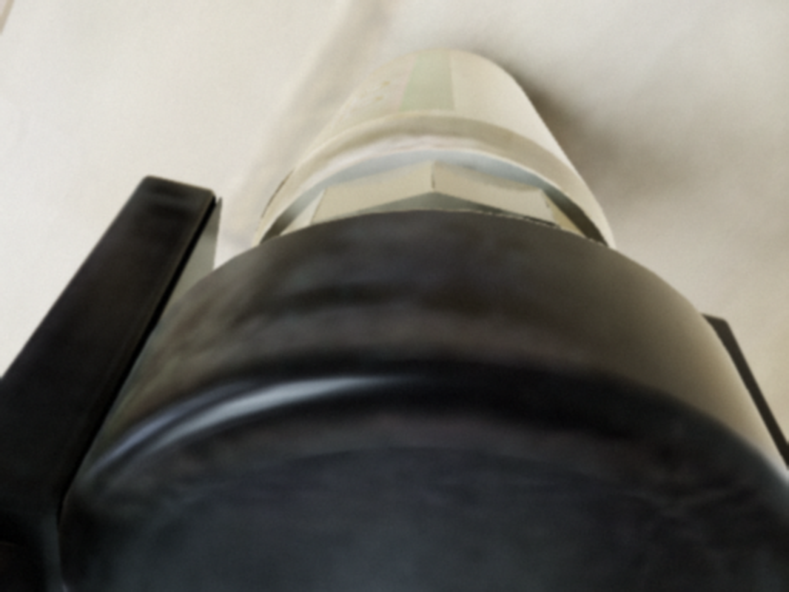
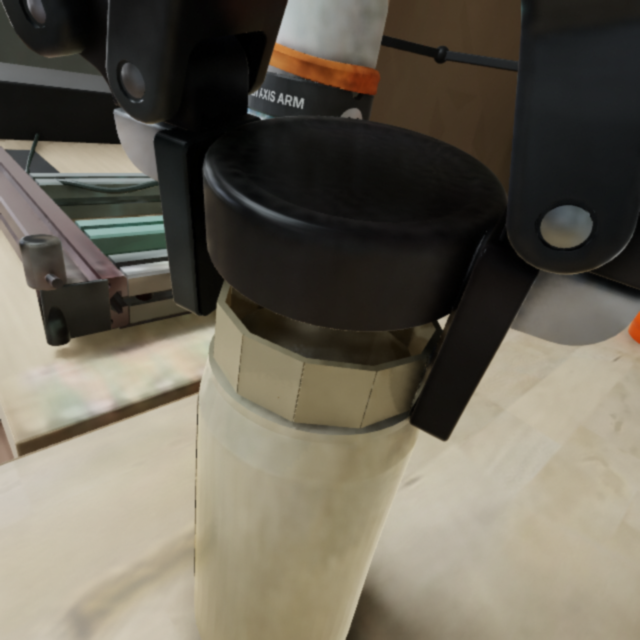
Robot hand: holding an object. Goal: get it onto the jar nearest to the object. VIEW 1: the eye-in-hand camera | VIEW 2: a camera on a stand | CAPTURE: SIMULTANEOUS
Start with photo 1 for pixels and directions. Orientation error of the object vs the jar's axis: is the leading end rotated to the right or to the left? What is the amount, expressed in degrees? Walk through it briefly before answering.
Leading end at (428, 457)
10 mm back along its center line: (427, 567)
If it were straight, that would be at (428, 549)
The difference has a component of 1.1 px to the left
At about 14.12 px/mm, that's 1.1 / 14.12 = 0.1 mm
Its back end leans asin(0.1 / 10) = 1° that way, so its leading end points to the right
So: Right, 1°
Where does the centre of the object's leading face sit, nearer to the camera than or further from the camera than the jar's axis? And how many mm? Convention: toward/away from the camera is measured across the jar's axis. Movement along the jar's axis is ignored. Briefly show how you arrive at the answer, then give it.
Photo 1: leading end at (428, 457), jar at (429, 402)
Photo 2: leading end at (343, 244), jar at (331, 302)
Let g be the gap along the axis, d the offset away from photo 1's camera, and s the offset to the right in photo 1
s ≈ -0.1 mm
In photo 1 it looks 4.6 mm out along the axis: 0.56 g + 0.83 d = 4.6
In photo 2 it looks 11.0 mm out along the axis: 0.89 g - 0.45 d - 0.04 s = 11.0
Solving: g = 11.3 mm, d = -2.1 mm
So: Nearer, 2.1 mm
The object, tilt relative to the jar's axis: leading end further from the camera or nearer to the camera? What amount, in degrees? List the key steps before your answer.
Leading end at (428, 457)
10 mm back along its center line: (427, 567)
If it were straight, that would be at (428, 549)
The difference has a component of 20.2 px further from the camera
At about 10.44 px/mm, that's 20.2 / 10.44 = 1.9 mm
Its back end leans asin(1.9 / 10) = 11° that way, so its leading end points nearer to the camera
So: Nearer, 11°
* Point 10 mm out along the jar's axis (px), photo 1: (429, 468)
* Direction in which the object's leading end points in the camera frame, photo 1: [0.05, -0.59, 0.80]
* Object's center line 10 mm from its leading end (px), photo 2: (353, 192)
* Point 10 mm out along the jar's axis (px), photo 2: (341, 254)
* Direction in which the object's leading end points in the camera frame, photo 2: [-0.12, 0.76, 0.64]
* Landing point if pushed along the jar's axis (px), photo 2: (332, 298)
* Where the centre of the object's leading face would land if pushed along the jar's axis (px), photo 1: (428, 384)
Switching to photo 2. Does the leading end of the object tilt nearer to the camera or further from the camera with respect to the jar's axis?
Further
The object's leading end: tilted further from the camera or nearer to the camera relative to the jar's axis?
Further
